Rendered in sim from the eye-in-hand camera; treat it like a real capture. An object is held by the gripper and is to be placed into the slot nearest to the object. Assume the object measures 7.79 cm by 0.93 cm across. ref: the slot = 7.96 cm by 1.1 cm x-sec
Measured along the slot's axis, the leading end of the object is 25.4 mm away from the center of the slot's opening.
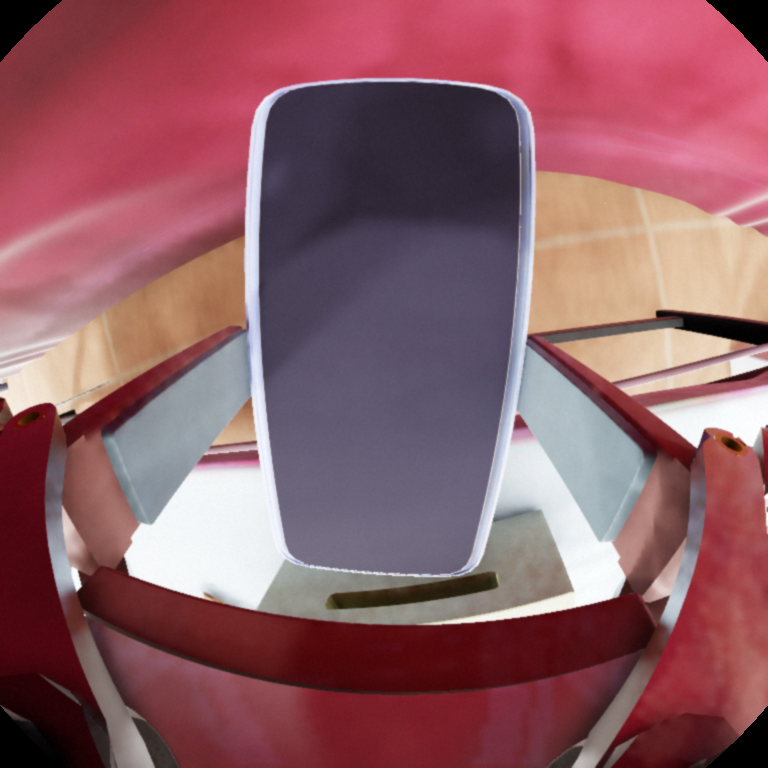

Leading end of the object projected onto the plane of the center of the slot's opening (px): (396, 607)
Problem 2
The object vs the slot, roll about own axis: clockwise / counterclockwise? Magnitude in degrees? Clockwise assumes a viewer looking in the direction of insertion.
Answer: Counterclockwise, 4 degrees
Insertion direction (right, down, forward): [0.32, 0.93, 0.19]
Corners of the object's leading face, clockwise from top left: (297, 551), (460, 563), (462, 578), (292, 566)
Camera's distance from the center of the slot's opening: 16.0 cm
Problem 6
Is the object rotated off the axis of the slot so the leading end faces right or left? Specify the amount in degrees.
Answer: Left, 17 degrees
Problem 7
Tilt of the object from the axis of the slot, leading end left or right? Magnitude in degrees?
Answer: Left, 17 degrees
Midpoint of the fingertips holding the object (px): (384, 350)
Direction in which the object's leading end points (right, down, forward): [-0.03, 0.95, 0.31]
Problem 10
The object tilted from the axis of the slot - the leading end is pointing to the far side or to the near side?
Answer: Far side
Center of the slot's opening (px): (407, 594)
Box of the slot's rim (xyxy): [325, 572, 497, 609]
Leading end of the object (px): (377, 568)
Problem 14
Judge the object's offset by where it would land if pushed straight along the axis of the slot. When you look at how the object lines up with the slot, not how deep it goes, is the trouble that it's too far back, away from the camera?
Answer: No
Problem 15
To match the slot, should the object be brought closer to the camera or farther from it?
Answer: Farther
